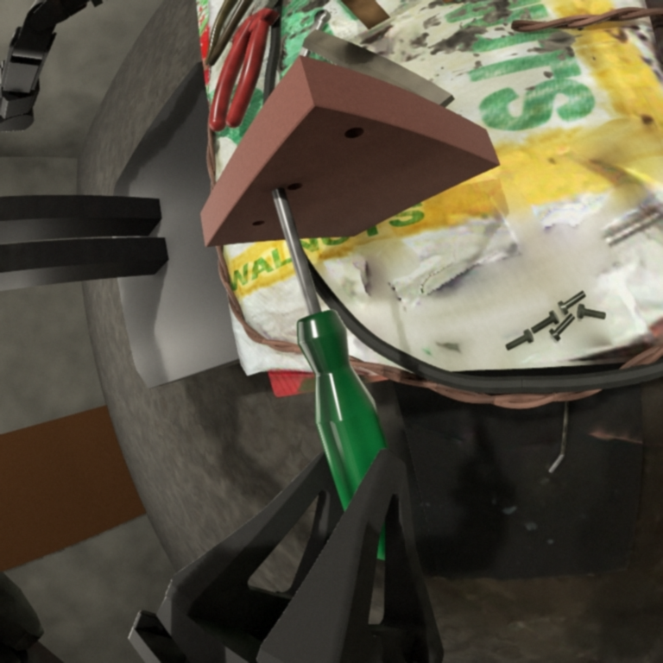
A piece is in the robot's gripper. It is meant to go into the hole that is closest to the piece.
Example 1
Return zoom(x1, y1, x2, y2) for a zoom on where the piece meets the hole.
zoom(220, 140, 350, 270)
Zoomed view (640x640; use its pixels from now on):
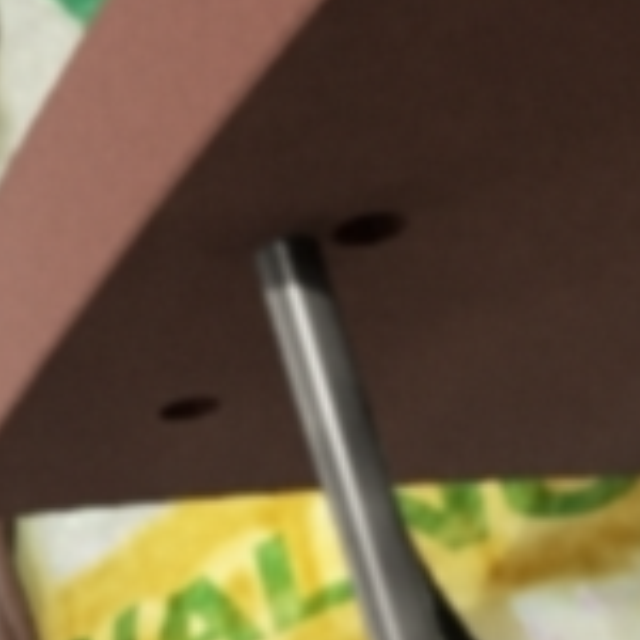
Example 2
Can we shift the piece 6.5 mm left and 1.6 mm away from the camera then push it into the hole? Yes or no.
No. That move goes the wrong way. Tilt the piece's back end 4° left, pivoting on its leading end. Move the piece 6.5 mm right and 1.6 mm away from the camera. Then slide it straight in.
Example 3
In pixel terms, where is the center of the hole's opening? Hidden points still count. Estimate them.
(369, 229)
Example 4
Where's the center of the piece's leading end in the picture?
(285, 245)
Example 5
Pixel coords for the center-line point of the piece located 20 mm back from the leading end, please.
(356, 480)
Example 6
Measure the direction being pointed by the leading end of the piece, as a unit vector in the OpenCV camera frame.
[-0.29, -0.96, -0.02]
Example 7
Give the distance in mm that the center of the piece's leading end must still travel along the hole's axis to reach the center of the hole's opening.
0.5 mm
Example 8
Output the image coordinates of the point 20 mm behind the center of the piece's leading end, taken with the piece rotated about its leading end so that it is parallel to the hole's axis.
(336, 486)
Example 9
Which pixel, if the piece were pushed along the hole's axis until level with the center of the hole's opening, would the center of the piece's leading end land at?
(284, 240)
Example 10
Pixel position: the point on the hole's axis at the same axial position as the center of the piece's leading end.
(371, 235)
